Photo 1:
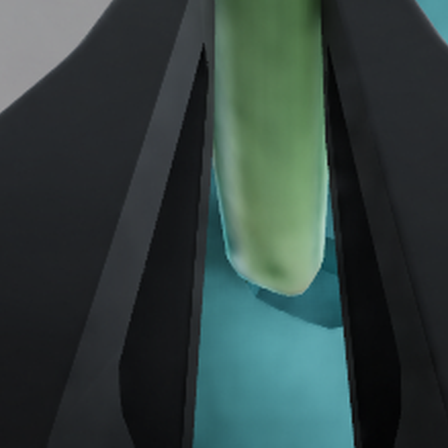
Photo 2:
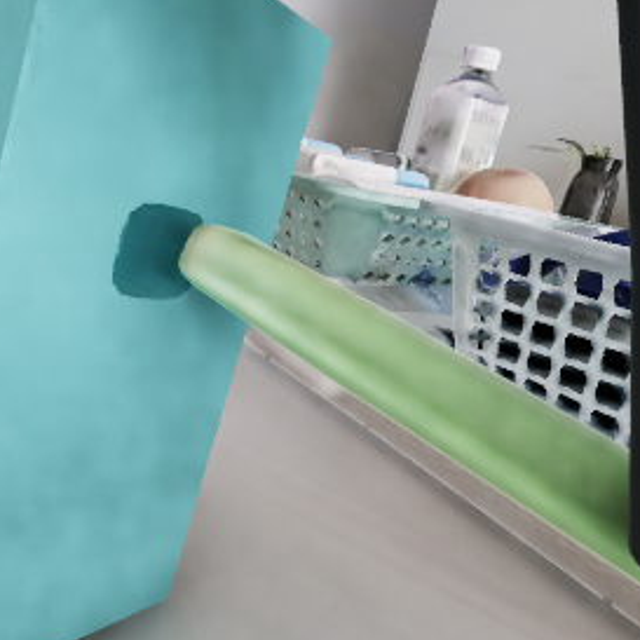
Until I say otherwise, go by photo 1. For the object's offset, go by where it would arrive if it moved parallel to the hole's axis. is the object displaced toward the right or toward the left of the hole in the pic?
toward the left
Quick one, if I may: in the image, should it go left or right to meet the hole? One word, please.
right
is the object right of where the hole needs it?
no
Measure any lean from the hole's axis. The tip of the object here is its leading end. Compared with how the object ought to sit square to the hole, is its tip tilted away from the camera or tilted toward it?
Toward it
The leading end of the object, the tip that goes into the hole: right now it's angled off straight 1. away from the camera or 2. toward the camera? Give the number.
2
